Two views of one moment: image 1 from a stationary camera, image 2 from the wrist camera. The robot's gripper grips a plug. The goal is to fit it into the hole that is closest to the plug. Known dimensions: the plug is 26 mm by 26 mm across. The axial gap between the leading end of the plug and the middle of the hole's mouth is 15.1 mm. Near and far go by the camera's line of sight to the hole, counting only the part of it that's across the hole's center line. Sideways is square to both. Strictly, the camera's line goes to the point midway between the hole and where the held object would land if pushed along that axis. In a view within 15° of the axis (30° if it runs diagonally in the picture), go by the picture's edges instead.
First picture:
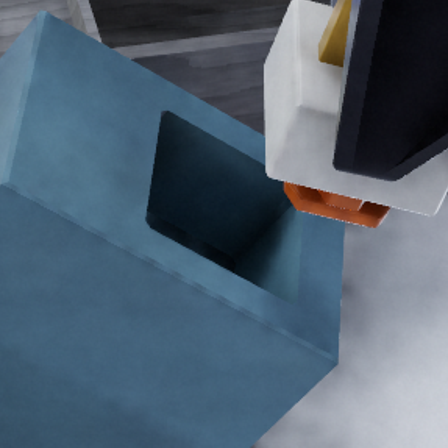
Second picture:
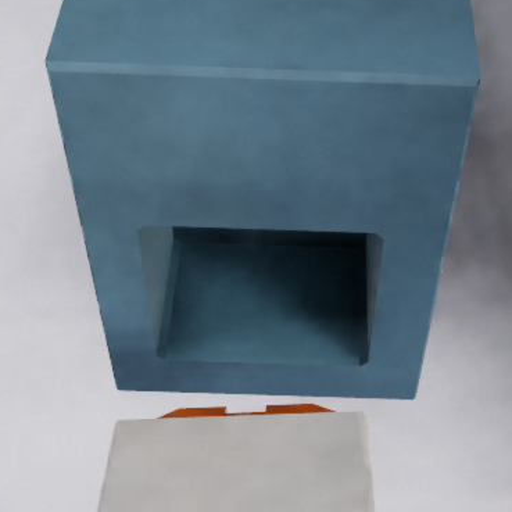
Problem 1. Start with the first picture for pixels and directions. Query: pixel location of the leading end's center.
[332, 173]

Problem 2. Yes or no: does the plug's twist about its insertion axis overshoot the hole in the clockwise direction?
No

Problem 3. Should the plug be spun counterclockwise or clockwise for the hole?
Clockwise

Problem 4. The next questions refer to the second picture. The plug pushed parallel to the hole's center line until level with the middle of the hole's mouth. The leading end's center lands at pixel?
[258, 341]

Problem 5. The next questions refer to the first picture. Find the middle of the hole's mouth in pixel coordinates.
[228, 205]

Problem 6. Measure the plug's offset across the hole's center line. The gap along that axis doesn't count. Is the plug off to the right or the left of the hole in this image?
The right

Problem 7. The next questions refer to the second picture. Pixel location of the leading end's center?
[250, 453]

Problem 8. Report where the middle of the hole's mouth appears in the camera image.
[261, 301]

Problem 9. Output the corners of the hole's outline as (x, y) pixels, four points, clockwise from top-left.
[136, 225], [384, 233], [367, 366], [157, 359]

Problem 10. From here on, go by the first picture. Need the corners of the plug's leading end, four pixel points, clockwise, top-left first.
[279, 114], [379, 139], [386, 234], [282, 210]

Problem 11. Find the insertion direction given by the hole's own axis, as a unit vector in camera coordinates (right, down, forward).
[-0.60, 0.62, 0.50]

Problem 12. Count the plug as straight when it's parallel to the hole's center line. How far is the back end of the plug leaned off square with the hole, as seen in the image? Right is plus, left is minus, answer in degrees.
-15.5°

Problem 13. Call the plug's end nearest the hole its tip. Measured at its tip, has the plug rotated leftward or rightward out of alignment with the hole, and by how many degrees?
Rightward, 15.5°

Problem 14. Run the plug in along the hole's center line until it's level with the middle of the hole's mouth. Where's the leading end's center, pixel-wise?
[274, 233]

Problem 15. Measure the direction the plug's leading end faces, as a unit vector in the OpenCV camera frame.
[-0.35, 0.75, 0.57]

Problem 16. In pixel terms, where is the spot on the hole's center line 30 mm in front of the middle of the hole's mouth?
[345, 82]

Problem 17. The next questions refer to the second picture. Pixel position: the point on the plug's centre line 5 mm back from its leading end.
[249, 487]
